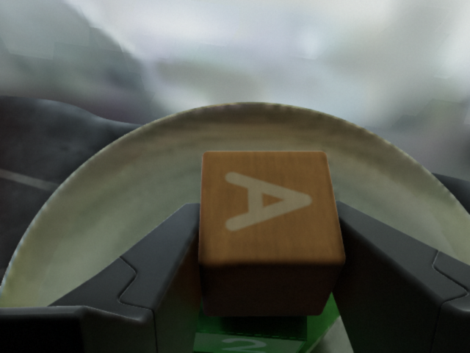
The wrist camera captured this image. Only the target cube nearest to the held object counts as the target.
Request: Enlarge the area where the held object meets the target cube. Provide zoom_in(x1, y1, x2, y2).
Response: zoom_in(90, 63, 380, 353)
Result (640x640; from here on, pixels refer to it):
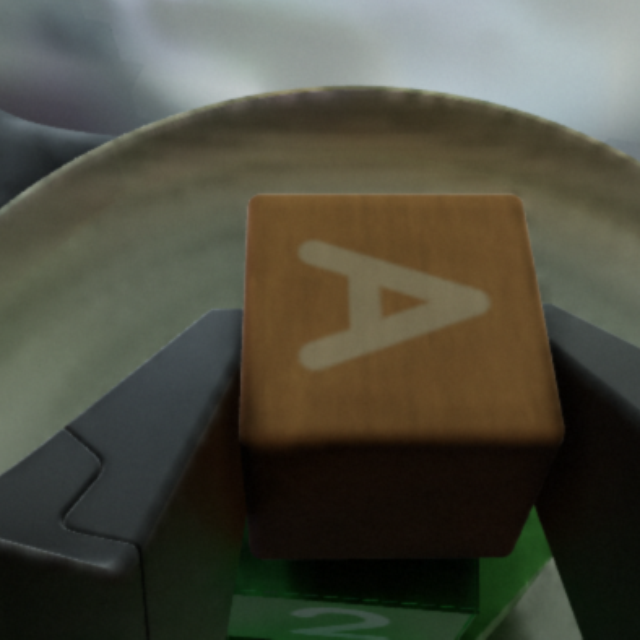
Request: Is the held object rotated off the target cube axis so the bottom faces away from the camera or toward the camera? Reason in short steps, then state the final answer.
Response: Bottom at (375, 442)
20 mm back along its center line: (387, 352)
If it were straight, that would be at (386, 375)
The difference has a component of 23.1 px away from the camera
At about 8.92 px/mm, that's 23.1 / 8.92 = 2.6 mm
Its upper end leans asin(2.6 / 20) = 7° that way, so its bottom points toward the camera
Answer: toward
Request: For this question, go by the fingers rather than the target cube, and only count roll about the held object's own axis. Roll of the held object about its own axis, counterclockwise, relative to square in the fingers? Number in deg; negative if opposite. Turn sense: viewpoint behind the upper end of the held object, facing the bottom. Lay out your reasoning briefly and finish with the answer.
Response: Across its bottom, its midline runs from (252, 443) to (497, 442)
Square in the fingers, that would run from (252, 445) to (497, 440)
So it's rolled about 1° clockwise
Answer: -1
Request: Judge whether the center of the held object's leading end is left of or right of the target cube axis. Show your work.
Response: Bottom at (375, 442), target cube at (350, 470)
Gap along the axis ≈ 2.7 mm
Pushed straight on, it lands at (374, 450)
Its miss has a component of 20.4 px right
Scale that way ≈ 8.32 px/mm
Offset = 20.4 / 8.32 = 2.5 mm
Answer: right
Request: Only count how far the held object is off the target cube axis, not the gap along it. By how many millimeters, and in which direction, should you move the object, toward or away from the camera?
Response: 2.9 mm toward the camera
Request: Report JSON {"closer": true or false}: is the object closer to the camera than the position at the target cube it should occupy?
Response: {"closer": false}
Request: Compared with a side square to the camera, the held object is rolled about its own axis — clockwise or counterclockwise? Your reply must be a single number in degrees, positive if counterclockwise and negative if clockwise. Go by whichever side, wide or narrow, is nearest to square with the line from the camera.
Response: 10
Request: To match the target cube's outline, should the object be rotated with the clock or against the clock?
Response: with
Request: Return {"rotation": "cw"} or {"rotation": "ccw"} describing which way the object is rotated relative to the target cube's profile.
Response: {"rotation": "ccw"}
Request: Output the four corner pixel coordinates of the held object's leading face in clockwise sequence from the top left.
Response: (255, 339), (483, 338), (513, 561), (249, 563)
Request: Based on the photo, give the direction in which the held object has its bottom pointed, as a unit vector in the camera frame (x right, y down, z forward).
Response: [-0.02, 0.61, 0.79]
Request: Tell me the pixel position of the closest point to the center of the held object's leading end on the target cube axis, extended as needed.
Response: (351, 463)
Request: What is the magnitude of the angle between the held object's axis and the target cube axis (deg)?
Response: 7
